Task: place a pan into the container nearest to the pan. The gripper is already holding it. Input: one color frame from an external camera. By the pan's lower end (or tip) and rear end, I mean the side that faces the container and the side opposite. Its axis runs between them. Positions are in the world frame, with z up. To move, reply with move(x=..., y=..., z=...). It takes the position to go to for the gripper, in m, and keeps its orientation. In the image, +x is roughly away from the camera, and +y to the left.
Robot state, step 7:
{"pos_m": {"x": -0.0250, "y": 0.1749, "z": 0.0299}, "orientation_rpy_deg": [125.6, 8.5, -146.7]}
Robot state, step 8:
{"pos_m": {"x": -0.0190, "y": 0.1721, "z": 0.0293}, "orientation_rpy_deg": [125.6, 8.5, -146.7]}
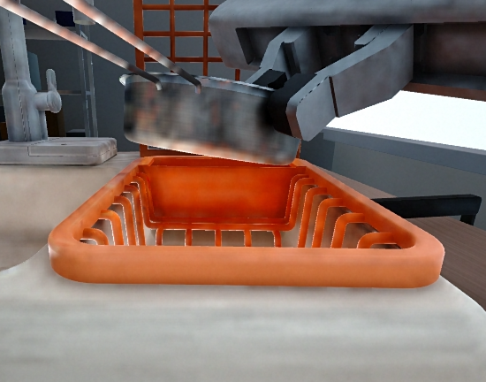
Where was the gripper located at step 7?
{"x": -0.0250, "y": 0.1749, "z": 0.0299}

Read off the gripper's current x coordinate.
-0.0190
